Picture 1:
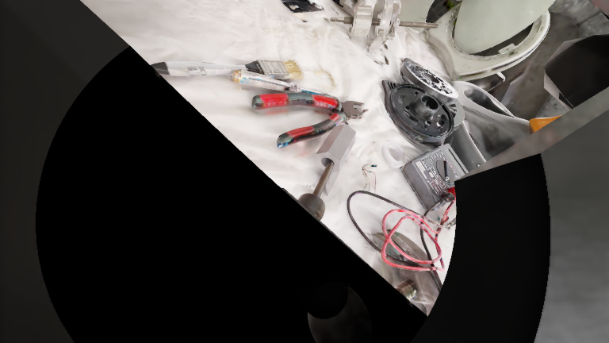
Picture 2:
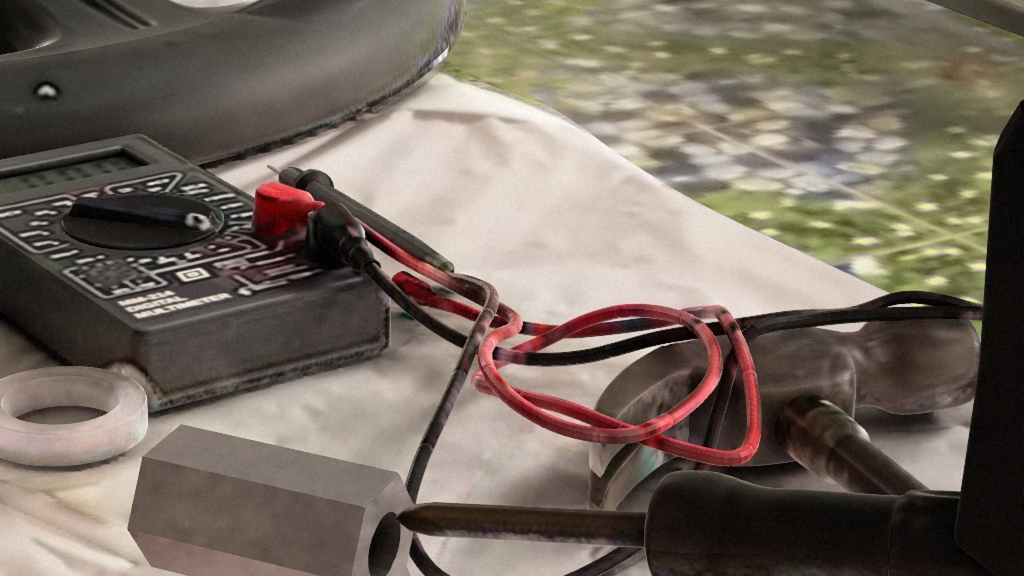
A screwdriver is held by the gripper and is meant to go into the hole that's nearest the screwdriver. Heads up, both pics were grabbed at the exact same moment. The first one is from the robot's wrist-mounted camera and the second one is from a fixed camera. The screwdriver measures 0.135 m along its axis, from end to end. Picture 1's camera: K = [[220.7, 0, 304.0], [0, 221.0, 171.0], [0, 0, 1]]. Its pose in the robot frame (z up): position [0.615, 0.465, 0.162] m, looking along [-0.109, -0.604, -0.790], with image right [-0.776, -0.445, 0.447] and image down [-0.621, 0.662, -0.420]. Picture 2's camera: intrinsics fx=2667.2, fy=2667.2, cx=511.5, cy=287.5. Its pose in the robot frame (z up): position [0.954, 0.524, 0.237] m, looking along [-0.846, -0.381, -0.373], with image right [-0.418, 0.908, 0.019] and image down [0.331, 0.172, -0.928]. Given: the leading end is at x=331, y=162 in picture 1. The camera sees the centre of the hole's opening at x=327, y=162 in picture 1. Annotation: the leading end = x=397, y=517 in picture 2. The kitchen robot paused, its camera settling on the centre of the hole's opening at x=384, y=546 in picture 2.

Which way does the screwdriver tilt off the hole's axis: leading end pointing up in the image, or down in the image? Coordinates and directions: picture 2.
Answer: Down
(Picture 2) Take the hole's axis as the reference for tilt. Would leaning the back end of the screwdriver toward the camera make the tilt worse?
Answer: Yes
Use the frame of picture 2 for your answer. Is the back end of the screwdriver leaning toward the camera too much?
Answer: Yes
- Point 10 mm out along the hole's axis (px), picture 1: x=323, y=170
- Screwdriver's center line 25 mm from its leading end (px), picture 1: x=322, y=180
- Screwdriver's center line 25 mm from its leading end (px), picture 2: x=525, y=526
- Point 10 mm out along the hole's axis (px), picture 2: x=435, y=558
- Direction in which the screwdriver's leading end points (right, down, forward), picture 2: [-0.89, -0.02, 0.45]
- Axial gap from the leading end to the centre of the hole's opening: 1.6 mm
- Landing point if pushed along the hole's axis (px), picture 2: x=389, y=515
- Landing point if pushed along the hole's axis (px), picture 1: x=332, y=161
